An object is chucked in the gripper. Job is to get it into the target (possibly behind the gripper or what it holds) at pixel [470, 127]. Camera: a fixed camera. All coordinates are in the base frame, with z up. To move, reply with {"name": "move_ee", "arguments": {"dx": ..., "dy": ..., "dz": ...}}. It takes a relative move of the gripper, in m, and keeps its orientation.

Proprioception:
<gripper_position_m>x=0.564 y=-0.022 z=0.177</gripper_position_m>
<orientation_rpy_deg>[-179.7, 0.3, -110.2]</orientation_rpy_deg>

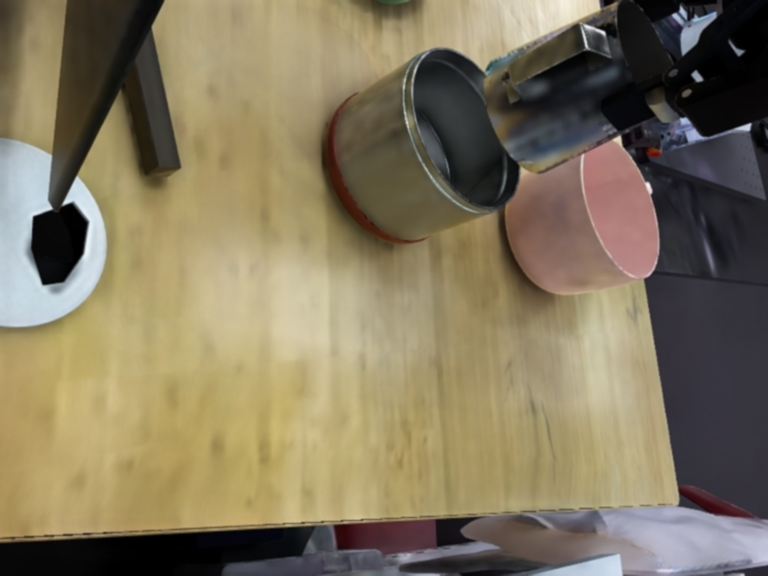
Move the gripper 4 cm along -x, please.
{"name": "move_ee", "arguments": {"dx": -0.040, "dy": 0.000, "dz": 0.000}}
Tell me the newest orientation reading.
[-179.7, 0.3, -110.2]
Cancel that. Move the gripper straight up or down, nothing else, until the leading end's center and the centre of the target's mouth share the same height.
{"name": "move_ee", "arguments": {"dx": 0.000, "dy": 0.000, "dz": -0.033}}
